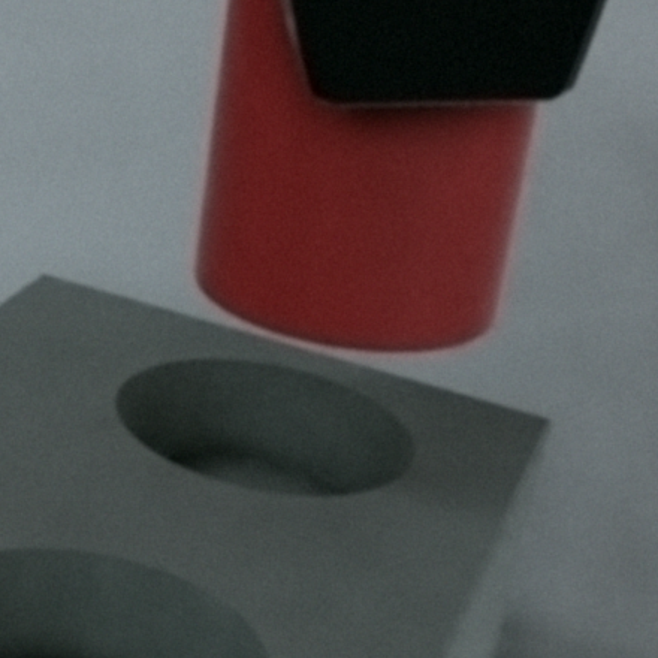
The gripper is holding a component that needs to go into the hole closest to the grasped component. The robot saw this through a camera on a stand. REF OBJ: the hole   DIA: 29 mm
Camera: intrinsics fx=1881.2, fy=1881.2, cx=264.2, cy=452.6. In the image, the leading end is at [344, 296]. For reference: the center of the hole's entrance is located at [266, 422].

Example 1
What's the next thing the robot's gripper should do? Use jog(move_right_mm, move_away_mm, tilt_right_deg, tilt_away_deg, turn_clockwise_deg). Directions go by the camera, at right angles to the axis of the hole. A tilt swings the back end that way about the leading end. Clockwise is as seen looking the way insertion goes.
jog(-4.8, 1.6, 3, -1, 0)
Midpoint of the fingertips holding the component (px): [400, 30]
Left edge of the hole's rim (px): [117, 392]
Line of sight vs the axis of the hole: 66°
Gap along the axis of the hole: 15 mm
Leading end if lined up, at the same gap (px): [294, 279]
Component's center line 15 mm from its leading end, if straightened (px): [378, 138]
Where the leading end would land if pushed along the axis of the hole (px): [314, 440]
